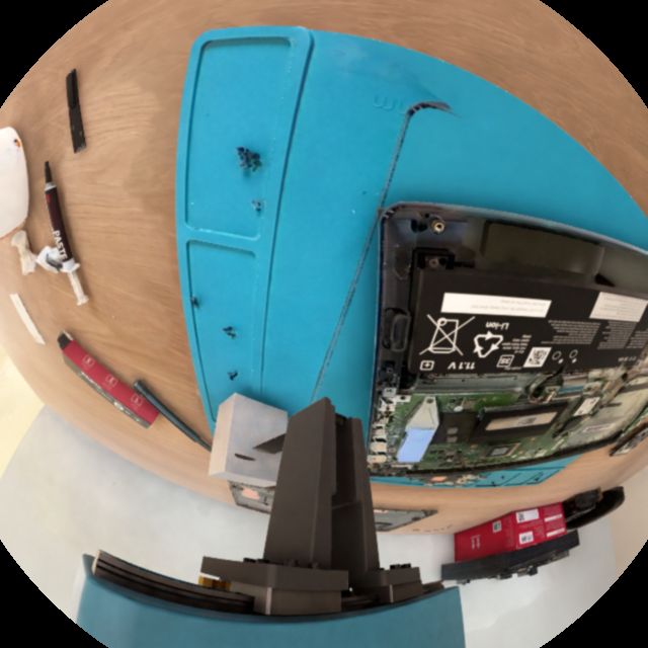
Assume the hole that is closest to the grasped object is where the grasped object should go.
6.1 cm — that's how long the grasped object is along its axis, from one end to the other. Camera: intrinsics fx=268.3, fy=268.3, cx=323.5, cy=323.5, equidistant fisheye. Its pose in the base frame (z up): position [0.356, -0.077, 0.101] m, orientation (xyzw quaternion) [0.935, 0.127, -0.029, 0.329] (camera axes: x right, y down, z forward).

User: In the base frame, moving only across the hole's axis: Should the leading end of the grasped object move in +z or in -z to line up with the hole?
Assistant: -z
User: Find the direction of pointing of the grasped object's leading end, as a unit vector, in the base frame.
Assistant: [-0.54, -0.84, 0.08]
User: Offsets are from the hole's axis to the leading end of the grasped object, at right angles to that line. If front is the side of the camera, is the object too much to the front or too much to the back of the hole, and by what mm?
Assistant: Too much to the front, 2 mm.
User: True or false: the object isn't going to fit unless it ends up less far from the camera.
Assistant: False
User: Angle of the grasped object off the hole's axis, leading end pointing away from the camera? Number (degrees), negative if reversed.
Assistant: -5.5
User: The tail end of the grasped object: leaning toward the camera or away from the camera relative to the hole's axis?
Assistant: away
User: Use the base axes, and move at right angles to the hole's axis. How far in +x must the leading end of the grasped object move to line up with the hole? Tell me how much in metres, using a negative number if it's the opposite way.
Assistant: 0.001
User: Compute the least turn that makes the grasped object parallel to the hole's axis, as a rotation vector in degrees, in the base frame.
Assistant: [4, -2, 3]
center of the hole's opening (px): x=245, y=457
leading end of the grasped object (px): x=262, y=451
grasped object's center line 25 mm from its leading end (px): x=289, y=440
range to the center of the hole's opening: 18.5 cm
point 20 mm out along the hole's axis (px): x=260, y=452
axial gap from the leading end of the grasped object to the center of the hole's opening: 0.025 m
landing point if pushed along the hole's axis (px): x=242, y=458
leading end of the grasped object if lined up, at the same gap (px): x=264, y=451
